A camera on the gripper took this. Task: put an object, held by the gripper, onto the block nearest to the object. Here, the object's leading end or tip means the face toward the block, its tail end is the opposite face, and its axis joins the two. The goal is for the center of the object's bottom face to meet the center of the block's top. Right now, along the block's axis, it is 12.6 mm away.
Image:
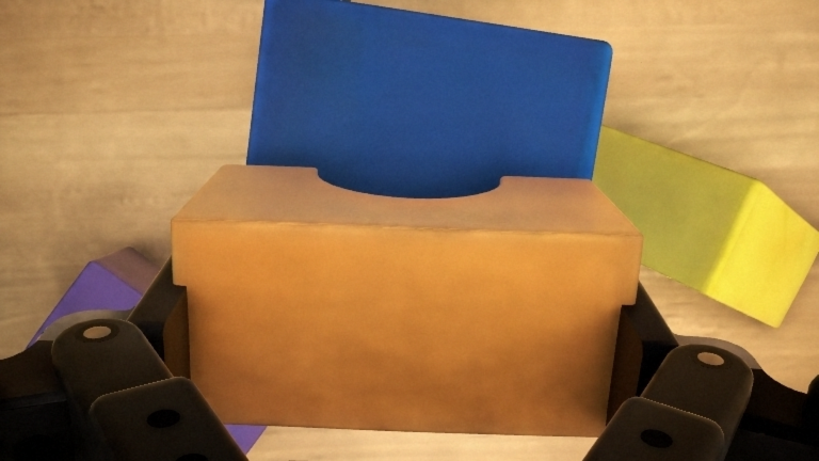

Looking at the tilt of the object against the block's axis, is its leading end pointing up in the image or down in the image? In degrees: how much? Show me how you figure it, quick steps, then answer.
Leading end at x=403, y=257
30 mm back along its center line: x=404, y=313
If it were straight, that would be at x=406, y=283
The difference has a component of 30.9 px down in the image
At about 5.63 px/mm, that's 30.9 / 5.63 = 5.5 mm
Its tail end leans asin(5.5 / 30) = 11° that way, so its leading end points up in the image
=> Up, 11°

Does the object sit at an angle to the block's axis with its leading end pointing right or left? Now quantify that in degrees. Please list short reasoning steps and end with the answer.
Leading end at x=403, y=257
30 mm back along its center line: x=404, y=313
If it were straight, that would be at x=406, y=283
The difference has a component of 1.6 px left
At about 5.72 px/mm, that's 1.6 / 5.72 = 0.3 mm
Its tail end leans asin(0.3 / 30) = 1° that way, so its leading end points right
=> Right, 1°

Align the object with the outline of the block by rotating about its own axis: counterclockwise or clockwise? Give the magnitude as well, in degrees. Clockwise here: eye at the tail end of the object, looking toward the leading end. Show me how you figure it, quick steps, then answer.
Across its leading end, its midline runs from x=224, y=250 to x=581, y=264
Matched to the block, that would run from x=224, y=234 to x=579, y=280
So it's rolled about 5° counterclockwise
=> Clockwise, 5°

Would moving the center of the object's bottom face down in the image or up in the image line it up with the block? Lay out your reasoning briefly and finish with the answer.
Leading end at x=403, y=257, block at x=418, y=185
Gap along the axis ≈ 12.6 mm
Pushed straight on, it lands at x=402, y=249
Its miss has a component of 64.3 px down in the image
Scale that way ≈ 4.47 px/mm
Offset = 64.3 / 4.47 = 14.4 mm
=> Up

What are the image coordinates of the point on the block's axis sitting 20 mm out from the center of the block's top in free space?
x=421, y=191

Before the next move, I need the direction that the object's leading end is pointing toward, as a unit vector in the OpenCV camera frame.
[-0.01, -0.30, 0.96]

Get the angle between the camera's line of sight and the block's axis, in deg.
4°

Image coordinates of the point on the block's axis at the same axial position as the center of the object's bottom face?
x=420, y=188
